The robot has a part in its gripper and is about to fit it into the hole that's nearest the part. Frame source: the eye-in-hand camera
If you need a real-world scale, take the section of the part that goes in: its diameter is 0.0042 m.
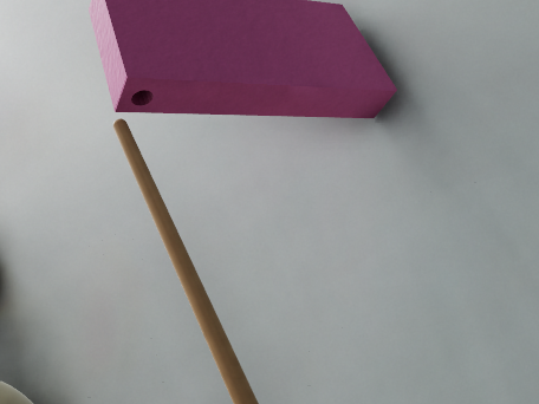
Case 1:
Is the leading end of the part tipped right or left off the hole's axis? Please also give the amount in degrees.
Left, 9°
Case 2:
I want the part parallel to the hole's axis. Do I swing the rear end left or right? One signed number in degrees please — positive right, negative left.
-9
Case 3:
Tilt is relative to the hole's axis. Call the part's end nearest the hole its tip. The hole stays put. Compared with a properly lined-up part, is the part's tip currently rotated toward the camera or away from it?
The tip is rotated 15° toward the camera.
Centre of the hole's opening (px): (142, 98)
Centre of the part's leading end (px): (117, 119)
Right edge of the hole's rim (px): (153, 95)
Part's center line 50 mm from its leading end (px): (198, 298)
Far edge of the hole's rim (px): (144, 105)
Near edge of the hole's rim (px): (140, 90)
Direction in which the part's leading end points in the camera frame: [-0.41, -0.85, 0.32]
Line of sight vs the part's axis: 65°
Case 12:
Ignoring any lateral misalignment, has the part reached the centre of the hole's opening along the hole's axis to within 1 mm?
No
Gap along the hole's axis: 5 mm
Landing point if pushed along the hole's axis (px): (114, 106)
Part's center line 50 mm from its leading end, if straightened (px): (162, 296)
